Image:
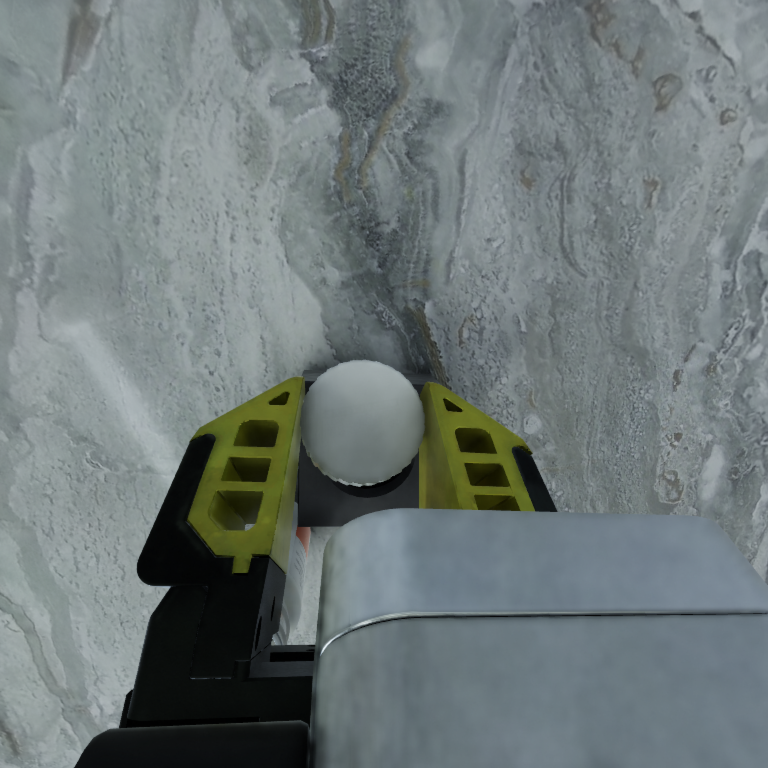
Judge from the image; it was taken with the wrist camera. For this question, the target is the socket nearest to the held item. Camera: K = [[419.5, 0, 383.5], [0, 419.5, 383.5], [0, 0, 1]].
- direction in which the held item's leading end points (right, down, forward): [-0.14, 0.26, 0.96]
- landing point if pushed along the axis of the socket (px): (356, 403)

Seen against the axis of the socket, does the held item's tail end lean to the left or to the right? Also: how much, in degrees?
6 deg right
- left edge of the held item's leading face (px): (301, 435)
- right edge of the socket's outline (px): (415, 446)
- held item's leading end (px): (360, 426)
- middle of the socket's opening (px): (369, 454)

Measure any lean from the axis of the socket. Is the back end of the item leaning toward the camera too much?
Yes

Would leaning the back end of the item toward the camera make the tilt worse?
Yes
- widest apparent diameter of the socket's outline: 94 px
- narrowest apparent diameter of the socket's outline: 88 px

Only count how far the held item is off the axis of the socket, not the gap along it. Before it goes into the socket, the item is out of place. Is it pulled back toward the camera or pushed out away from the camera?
Pulled back
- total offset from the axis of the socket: 24.4 mm
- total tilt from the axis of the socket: 28 deg
